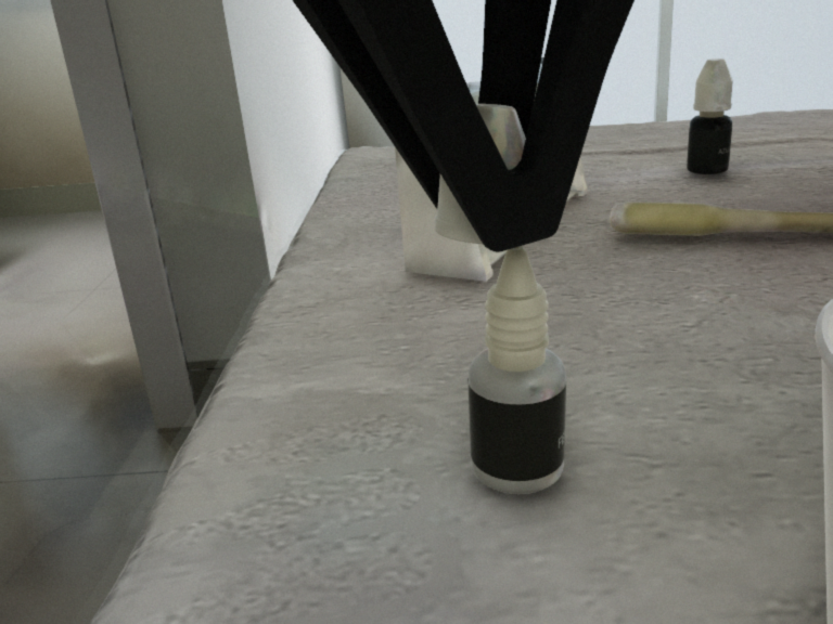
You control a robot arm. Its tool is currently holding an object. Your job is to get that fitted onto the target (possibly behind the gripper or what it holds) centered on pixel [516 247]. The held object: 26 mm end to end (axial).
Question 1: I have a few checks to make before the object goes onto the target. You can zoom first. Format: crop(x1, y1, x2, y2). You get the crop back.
crop(310, 90, 550, 330)
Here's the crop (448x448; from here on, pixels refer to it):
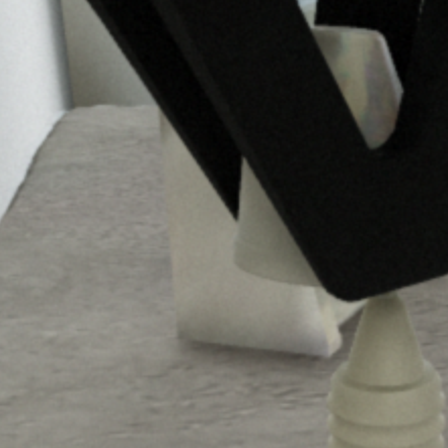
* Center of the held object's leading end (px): (318, 266)
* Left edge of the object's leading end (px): (231, 259)
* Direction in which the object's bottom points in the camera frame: [-0.06, 0.94, 0.33]
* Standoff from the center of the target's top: 4 mm
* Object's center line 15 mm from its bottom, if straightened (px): (313, 133)
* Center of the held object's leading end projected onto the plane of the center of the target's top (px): (319, 298)

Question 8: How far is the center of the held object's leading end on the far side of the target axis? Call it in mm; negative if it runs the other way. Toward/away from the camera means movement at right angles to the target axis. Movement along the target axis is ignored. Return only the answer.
-1

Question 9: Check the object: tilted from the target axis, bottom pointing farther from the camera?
No

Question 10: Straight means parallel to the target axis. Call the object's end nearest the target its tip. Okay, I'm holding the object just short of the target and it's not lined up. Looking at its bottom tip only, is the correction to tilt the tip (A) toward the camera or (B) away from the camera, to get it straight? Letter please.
B

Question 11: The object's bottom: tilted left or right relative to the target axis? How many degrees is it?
7° left

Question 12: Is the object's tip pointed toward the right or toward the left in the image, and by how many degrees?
Toward the left, 7°
